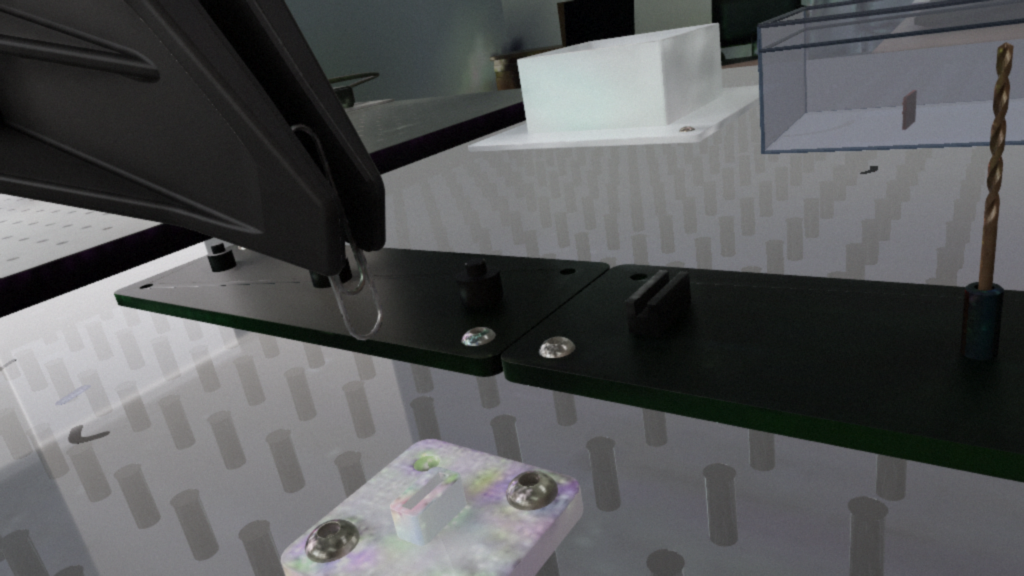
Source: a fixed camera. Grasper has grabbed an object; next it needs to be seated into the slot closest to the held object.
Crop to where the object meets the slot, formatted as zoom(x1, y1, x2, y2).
zoom(240, 210, 570, 540)
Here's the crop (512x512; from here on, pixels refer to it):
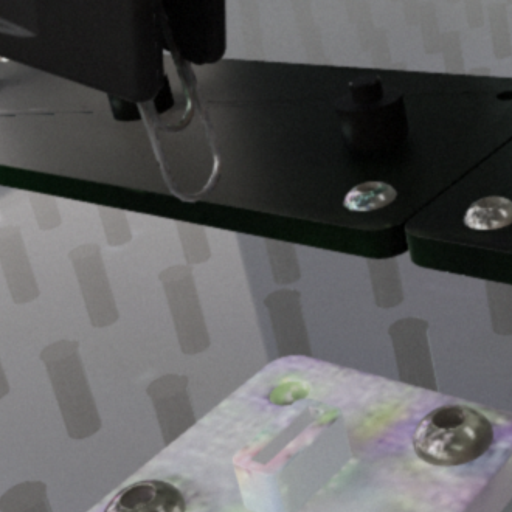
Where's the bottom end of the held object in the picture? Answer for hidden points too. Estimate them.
(204, 197)
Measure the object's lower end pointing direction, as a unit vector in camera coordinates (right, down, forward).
[0.23, 0.90, 0.38]
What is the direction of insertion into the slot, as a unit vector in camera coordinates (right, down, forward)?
[0.16, 0.92, 0.35]
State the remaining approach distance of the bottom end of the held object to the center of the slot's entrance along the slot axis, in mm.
28.5 mm
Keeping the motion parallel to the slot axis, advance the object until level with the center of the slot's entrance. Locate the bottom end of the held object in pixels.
(263, 424)
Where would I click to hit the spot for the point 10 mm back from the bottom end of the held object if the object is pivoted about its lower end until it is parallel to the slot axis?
(181, 108)
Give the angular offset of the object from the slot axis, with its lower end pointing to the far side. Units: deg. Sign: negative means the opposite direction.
1
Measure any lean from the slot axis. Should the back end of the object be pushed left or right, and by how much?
Right, 5°
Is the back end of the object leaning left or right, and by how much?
Left, 5°
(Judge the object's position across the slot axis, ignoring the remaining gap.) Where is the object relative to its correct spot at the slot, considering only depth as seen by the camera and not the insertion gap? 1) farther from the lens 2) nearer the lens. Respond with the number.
1
